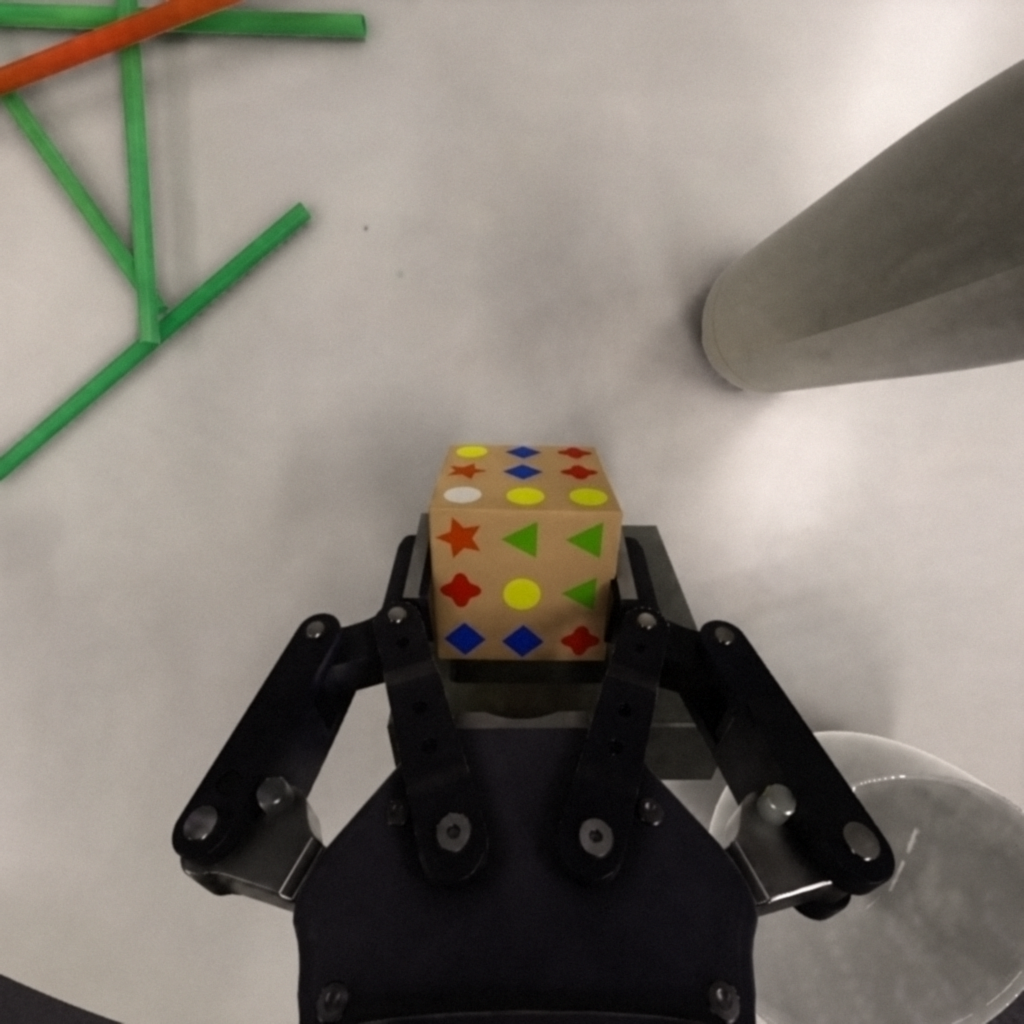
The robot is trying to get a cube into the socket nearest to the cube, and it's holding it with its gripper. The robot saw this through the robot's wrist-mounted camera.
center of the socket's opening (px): [528, 619]
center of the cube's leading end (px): [520, 610]
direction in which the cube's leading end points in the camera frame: [0.00, 0.89, 0.45]
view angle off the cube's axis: 52°
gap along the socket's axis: 7.7 mm
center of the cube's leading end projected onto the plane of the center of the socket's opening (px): [520, 625]

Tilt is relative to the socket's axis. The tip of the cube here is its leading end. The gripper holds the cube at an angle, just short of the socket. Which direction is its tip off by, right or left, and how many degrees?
Right, 2 degrees

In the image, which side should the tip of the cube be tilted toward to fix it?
Left

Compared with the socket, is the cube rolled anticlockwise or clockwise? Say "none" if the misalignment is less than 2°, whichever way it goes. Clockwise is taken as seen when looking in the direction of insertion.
none

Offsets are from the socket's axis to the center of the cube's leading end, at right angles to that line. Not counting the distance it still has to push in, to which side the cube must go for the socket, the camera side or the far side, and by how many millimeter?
To the far side, 2.8 mm.

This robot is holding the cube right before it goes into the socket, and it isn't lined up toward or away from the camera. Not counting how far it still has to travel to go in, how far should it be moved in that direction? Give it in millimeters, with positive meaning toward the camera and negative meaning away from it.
-2.8 mm

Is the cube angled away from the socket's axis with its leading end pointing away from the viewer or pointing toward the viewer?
toward

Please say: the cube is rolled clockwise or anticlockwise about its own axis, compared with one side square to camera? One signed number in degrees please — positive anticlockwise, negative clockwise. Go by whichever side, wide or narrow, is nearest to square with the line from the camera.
1
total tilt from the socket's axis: 9°
